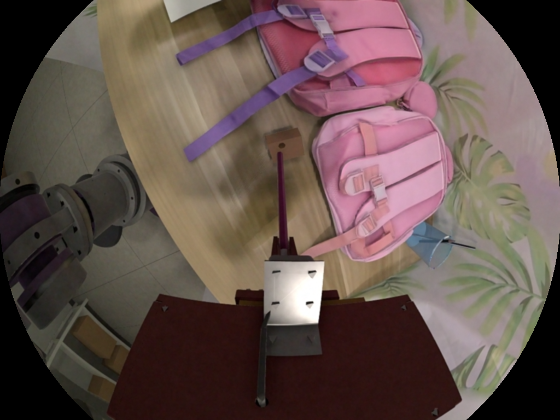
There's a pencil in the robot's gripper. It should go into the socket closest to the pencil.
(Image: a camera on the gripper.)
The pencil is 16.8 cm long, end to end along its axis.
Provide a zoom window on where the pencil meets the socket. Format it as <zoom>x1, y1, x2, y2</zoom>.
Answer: <zoom>230, 90, 330, 190</zoom>
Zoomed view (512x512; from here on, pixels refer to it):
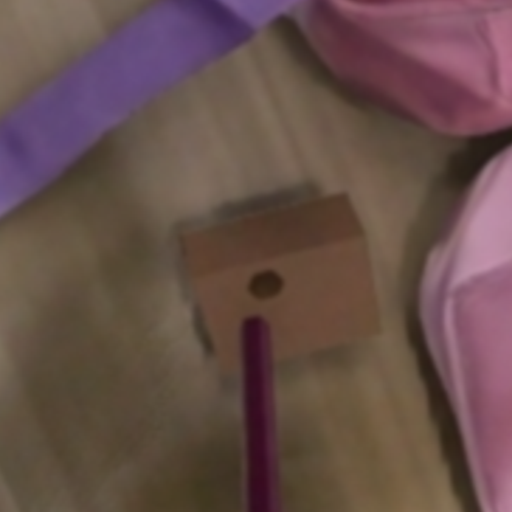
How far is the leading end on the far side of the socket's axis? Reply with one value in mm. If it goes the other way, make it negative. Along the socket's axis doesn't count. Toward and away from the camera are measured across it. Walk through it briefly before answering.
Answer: Leading end at [254, 326], socket at [265, 285]
Gap along the axis ≈ 11.5 mm
Pushed straight in, it lands at [247, 301]
Its miss has a component of 11.2 px away from the camera
Scale that way ≈ 2.83 px/mm
Offset = 11.2 / 2.83 = 4.0 mm
Answer: +4.0
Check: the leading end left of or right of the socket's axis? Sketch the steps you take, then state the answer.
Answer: Leading end at [254, 326], socket at [265, 285]
Gap along the axis ≈ 11.5 mm
Pushed straight in, it lands at [247, 301]
Its miss has a component of 21.9 px left
Scale that way ≈ 3.62 px/mm
Offset = 21.9 / 3.62 = 6.0 mm
Answer: left
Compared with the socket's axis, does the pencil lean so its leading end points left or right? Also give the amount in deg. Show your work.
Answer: Leading end at [254, 326]
50 mm back along its center line: [260, 447]
If it were straight, that would be at [289, 457]
The difference has a component of 25.1 px left
At about 4.28 px/mm, that's 25.1 / 4.28 = 5.9 mm
Its tail end leans asin(5.9 / 50) = 7° that way, so its leading end points right
Answer: 7° right
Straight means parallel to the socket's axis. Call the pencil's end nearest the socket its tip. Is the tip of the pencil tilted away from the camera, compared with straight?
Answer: Yes
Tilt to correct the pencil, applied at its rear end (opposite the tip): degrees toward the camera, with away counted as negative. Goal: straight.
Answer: -6°
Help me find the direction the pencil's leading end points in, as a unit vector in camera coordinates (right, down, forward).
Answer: [-0.03, -0.77, 0.63]
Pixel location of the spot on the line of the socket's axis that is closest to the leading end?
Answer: [273, 309]
